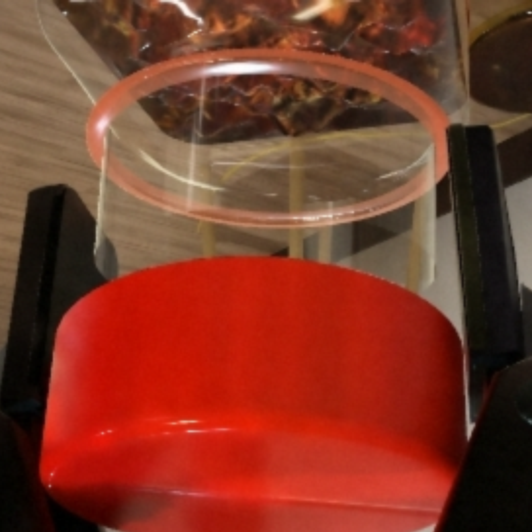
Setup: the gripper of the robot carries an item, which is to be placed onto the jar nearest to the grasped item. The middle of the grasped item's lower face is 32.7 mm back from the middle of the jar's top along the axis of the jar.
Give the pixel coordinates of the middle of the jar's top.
(269, 163)
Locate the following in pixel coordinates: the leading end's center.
(258, 364)
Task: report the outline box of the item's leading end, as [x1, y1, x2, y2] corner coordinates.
[56, 254, 462, 436]
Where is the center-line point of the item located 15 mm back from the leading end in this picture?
(255, 465)
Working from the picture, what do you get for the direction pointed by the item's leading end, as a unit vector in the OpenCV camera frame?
[0.03, -0.91, 0.42]
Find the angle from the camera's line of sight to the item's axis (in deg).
64
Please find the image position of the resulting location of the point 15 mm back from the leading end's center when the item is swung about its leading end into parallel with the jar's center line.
(254, 471)
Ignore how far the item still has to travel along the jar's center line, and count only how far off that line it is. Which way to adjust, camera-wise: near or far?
Far.
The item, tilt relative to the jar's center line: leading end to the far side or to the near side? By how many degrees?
13° to the far side
